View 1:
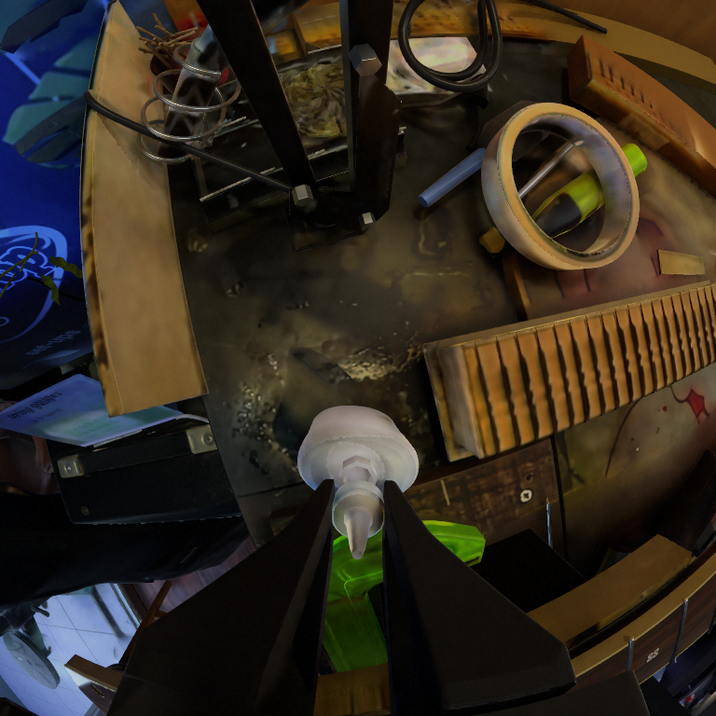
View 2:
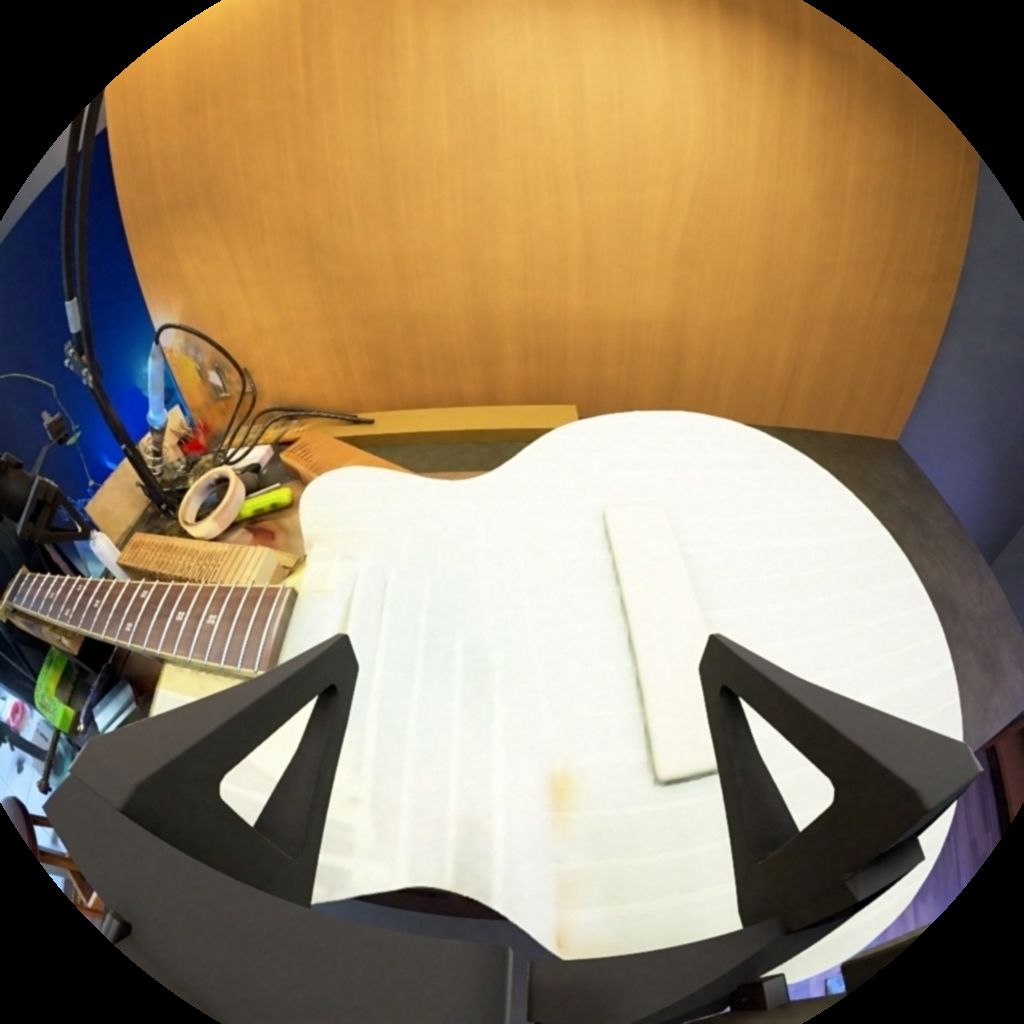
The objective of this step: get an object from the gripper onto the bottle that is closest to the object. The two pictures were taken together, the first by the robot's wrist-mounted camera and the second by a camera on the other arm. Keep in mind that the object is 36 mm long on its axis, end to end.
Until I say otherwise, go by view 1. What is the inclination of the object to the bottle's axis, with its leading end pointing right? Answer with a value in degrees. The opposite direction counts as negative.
2

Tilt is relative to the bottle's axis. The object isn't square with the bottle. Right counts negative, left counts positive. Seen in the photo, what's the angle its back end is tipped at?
2°

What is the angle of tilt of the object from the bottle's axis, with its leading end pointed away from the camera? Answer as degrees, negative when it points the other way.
3

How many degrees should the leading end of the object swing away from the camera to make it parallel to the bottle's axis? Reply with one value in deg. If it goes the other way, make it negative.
-3

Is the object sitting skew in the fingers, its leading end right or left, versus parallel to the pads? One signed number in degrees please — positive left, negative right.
0

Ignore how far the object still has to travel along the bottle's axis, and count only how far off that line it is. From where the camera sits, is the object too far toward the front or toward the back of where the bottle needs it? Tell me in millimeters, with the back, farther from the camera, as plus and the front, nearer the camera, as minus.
+8 mm

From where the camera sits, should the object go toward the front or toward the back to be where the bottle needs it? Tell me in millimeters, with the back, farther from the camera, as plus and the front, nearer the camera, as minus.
-8 mm

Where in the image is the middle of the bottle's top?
[358, 479]

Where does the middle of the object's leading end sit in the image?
[358, 504]

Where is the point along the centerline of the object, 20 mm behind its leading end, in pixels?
[358, 528]

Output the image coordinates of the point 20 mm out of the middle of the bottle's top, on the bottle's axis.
[359, 504]

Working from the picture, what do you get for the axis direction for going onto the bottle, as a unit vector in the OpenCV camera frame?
[-0.02, 0.00, 1.00]

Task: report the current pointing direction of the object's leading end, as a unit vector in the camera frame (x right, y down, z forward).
[0.01, 0.06, 1.00]

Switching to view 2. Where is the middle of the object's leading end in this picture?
[87, 536]

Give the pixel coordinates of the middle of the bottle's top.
[91, 532]

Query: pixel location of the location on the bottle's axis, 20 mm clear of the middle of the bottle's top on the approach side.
[82, 521]

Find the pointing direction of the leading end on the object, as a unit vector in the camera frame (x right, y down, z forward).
[0.05, 0.75, 0.66]

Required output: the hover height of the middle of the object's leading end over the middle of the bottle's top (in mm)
2

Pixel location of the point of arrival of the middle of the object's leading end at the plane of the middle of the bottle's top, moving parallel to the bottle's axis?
[88, 537]

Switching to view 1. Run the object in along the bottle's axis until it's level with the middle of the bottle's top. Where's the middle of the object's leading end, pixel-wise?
[358, 501]
